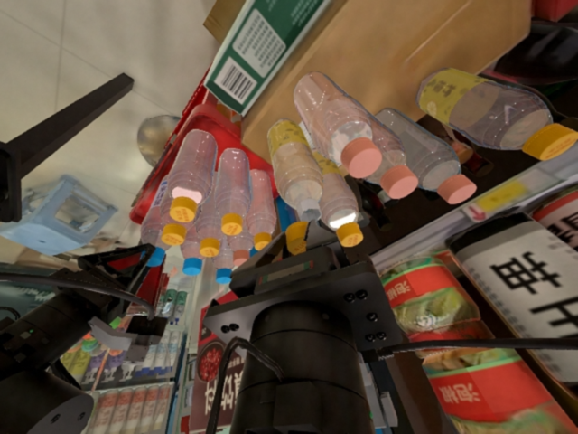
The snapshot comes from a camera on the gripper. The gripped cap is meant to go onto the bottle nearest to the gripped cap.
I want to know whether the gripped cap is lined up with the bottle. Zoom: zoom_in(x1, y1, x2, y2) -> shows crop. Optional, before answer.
zoom_in(230, 180, 330, 280)
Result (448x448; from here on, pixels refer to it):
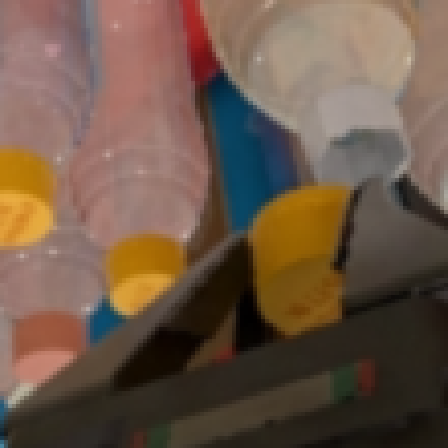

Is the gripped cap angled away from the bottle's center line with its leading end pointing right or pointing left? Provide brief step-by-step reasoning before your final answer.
Leading end at (319, 232)
10 mm back along its center line: (324, 267)
If it were straight, that would be at (329, 268)
The difference has a component of 4.0 px left
At about 4.64 px/mm, that's 4.0 / 4.64 = 0.9 mm
Its rear end leans asin(0.9 / 10) = 5° that way, so its leading end points right
So: Right
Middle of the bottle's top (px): (361, 161)
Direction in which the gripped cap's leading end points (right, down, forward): [-0.06, -0.70, 0.71]
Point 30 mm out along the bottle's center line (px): (394, 261)
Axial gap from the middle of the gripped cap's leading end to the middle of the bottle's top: 20.0 mm
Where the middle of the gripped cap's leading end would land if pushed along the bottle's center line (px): (302, 167)
